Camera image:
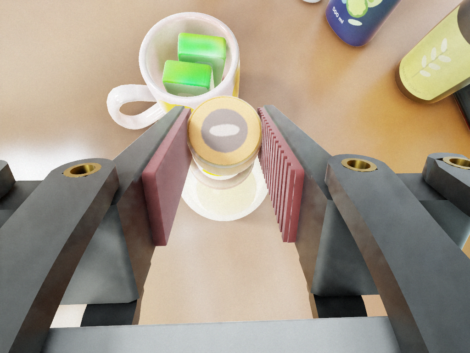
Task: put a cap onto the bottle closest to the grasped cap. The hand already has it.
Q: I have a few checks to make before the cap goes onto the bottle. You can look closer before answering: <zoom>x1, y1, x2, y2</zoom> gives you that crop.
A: <zoom>160, 60, 310, 210</zoom>
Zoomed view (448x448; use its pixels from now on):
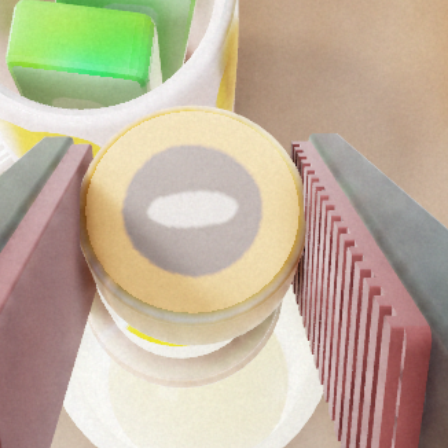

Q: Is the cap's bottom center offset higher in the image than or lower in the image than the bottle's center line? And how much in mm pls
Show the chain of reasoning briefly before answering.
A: Bottom at [194, 242], bottle at [181, 280]
Gap along the axis ≈ 11.1 mm
Pushed straight on, it lands at [195, 261]
Its miss has a component of 19.0 px toward the top of the picture
Scale that way ≈ 5.81 px/mm
Offset = 19.0 / 5.81 = 3.3 mm
Answer: 3.3 mm higher

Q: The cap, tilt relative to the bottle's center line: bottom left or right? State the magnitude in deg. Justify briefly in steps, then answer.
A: Bottom at [194, 242]
10 mm back along its center line: [193, 218]
If it were straight, that would be at [192, 221]
The difference has a component of 0.9 px right
At about 7.11 px/mm, that's 0.9 / 7.11 = 0.1 mm
Its top leans asin(0.1 / 10) = 1° that way, so its bottom points left
Answer: 1° left

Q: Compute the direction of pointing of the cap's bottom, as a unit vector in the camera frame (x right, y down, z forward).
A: [-0.03, 0.20, 0.98]
